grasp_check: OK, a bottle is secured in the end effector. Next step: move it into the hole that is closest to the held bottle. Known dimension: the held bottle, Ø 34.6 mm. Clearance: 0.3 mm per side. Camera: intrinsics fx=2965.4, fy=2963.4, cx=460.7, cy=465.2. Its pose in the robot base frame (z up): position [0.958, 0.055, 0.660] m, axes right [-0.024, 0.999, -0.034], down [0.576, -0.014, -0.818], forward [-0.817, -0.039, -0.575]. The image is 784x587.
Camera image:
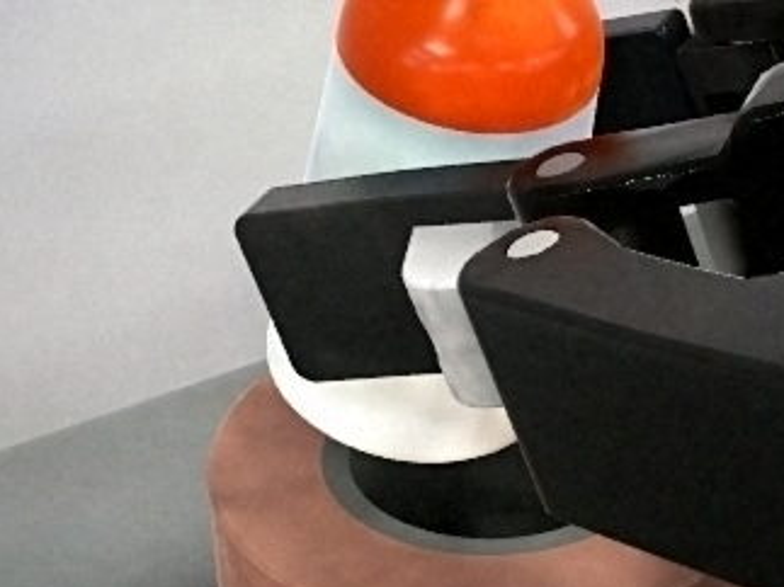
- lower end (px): (409, 372)
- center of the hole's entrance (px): (494, 451)
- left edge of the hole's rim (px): (347, 457)
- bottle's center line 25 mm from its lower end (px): (440, 206)
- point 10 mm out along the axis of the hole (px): (492, 381)
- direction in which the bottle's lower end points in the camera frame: [-0.15, 0.73, 0.67]
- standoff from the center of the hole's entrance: 10 mm
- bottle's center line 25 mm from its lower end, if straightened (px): (399, 188)
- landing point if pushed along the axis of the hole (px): (412, 439)
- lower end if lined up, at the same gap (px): (492, 383)
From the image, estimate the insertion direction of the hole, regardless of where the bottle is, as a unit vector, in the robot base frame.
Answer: [0.00, 0.00, -1.00]
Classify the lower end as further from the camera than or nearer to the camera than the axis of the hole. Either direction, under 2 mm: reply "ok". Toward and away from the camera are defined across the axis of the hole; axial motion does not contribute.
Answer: further
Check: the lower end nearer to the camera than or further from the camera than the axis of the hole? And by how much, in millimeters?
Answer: further, 3 mm
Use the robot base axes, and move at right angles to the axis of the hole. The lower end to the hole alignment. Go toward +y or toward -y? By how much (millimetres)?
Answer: +y, 10 mm
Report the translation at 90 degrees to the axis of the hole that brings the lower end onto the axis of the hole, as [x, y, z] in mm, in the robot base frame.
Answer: [2.7, 9.9, 0.0]
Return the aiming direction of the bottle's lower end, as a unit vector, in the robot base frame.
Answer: [-0.12, -0.19, -0.97]
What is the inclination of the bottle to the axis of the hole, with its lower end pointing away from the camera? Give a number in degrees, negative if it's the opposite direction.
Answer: 8
